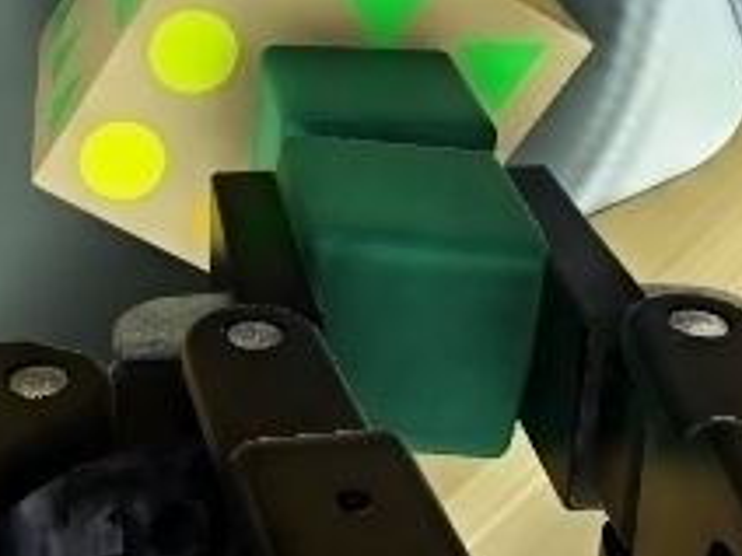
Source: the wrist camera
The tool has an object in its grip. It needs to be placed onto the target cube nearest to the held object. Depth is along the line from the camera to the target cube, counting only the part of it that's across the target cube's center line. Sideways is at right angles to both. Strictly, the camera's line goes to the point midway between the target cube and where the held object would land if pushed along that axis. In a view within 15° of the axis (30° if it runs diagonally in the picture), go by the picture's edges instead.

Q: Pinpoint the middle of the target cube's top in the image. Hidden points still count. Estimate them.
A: (381, 221)
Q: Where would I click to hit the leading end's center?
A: (370, 235)
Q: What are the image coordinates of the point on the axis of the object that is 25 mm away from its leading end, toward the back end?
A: (414, 353)
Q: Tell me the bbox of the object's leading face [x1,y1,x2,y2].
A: [247, 127, 498, 335]
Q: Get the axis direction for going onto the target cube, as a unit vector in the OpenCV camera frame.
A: [-0.04, -0.41, 0.91]
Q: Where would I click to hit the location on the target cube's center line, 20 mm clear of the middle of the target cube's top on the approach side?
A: (417, 310)
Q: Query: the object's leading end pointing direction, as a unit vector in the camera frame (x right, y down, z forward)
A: [-0.03, -0.40, 0.91]
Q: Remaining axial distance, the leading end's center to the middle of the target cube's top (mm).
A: 2.9 mm
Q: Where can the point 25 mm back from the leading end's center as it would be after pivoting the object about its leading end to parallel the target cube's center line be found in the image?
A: (414, 354)
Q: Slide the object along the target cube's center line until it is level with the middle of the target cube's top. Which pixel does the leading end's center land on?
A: (365, 223)
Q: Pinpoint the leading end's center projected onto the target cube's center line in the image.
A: (386, 232)
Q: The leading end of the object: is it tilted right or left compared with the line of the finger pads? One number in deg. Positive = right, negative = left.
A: 0
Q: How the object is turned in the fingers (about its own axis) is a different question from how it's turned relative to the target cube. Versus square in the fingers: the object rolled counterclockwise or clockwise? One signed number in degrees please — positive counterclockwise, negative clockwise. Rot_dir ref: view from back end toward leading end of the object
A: -7
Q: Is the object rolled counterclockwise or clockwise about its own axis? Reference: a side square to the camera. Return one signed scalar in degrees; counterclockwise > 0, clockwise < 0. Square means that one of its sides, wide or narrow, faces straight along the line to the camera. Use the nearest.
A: -28
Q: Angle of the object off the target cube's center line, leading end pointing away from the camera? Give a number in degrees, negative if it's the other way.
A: 0
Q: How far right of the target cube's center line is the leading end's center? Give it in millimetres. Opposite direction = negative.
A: -1.9
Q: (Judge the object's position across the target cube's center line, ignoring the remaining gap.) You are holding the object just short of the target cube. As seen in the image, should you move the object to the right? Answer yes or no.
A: Yes
